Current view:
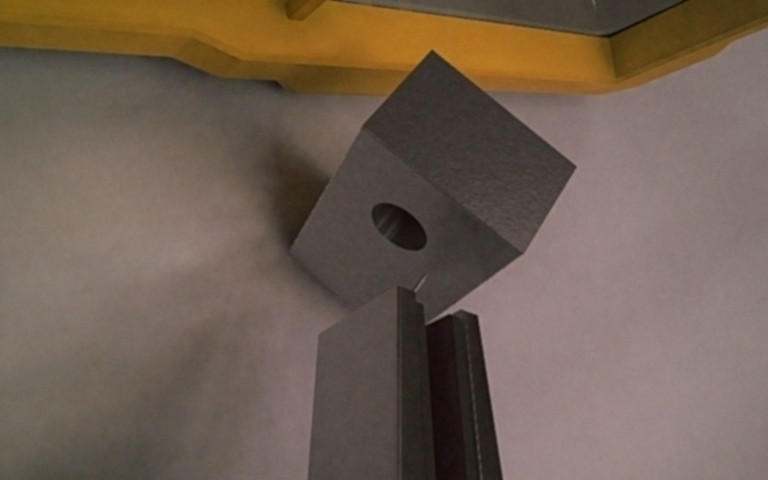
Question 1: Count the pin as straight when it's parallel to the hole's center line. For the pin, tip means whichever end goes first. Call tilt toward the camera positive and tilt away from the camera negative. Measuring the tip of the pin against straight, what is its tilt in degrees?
+4°
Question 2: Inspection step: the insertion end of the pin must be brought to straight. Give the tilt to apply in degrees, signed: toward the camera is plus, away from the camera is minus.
-4°
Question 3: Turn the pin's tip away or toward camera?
away
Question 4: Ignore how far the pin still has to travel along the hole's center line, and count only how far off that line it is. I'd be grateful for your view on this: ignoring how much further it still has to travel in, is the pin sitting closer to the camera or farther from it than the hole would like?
farther
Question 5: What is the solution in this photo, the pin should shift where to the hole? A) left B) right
A
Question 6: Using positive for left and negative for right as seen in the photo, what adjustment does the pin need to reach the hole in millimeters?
+9.9 mm
